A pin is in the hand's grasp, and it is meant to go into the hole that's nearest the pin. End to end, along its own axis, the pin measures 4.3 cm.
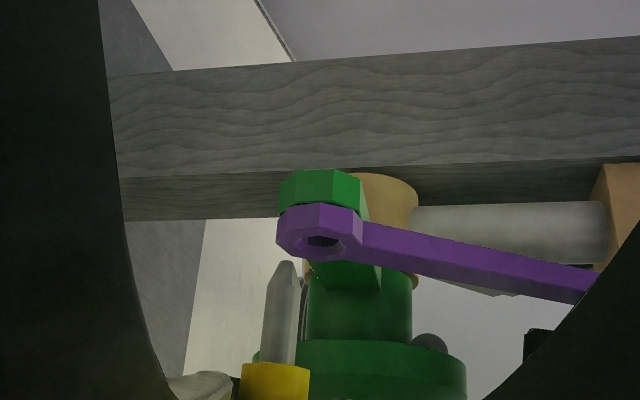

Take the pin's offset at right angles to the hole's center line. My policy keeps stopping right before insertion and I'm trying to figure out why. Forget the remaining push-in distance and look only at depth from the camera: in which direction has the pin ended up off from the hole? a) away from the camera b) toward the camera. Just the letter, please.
b
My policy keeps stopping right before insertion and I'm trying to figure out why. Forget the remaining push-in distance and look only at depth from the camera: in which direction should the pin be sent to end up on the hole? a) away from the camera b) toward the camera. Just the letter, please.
a
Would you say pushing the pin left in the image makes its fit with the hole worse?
Yes
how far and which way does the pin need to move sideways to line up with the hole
6.8 mm right
